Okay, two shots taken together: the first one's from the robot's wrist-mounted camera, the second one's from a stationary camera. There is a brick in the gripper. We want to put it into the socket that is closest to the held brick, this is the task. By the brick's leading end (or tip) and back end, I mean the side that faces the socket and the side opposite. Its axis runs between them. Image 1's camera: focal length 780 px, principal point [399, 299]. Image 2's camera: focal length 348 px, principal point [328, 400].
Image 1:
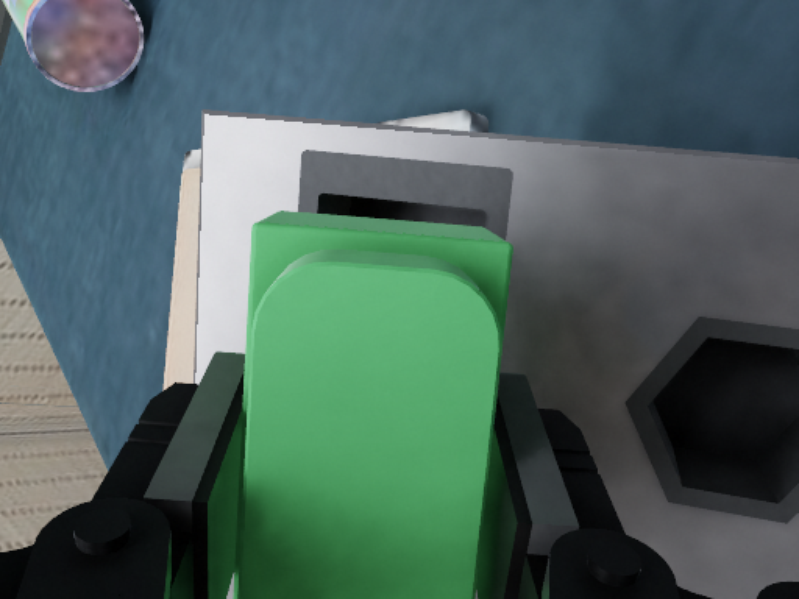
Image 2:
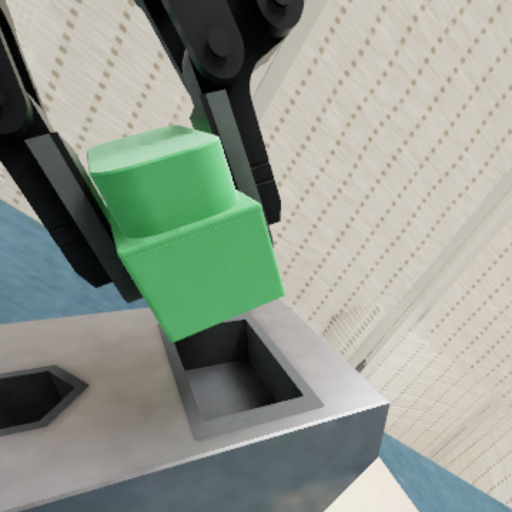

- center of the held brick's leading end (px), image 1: [366, 422]
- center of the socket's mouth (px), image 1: [386, 365]
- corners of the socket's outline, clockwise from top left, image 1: [318, 192], [487, 210], [452, 532], [299, 501]
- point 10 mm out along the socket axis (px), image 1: [372, 379]
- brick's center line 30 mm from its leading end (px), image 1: [363, 505]
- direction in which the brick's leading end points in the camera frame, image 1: [-0.03, -0.18, 0.98]
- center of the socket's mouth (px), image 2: [229, 359]
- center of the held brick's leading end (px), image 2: [202, 276]
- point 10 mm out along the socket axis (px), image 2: [226, 335]
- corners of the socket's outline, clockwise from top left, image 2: [169, 330], [245, 319], [304, 396], [203, 421]
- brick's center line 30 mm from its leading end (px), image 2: [153, 166]
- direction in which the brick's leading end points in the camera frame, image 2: [0.16, 0.68, 0.71]
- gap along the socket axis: 31.5 mm
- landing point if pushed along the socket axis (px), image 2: [215, 361]
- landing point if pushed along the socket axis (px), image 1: [412, 369]

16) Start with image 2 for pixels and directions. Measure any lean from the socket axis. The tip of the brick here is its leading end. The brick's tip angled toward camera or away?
away

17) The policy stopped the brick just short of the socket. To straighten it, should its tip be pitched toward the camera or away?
Its tip should be pitched toward the camera.

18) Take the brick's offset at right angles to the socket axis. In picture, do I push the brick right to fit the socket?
Yes

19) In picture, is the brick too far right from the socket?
No

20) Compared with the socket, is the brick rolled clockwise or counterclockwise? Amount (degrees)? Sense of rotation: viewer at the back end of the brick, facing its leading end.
0°

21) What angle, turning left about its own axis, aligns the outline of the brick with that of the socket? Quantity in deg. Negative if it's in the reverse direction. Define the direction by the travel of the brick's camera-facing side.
0

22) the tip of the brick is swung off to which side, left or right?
right

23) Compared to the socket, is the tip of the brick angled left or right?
Right.

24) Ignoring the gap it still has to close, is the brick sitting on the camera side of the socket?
Yes

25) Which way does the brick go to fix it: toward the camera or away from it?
Away from the camera, 1.0 mm.
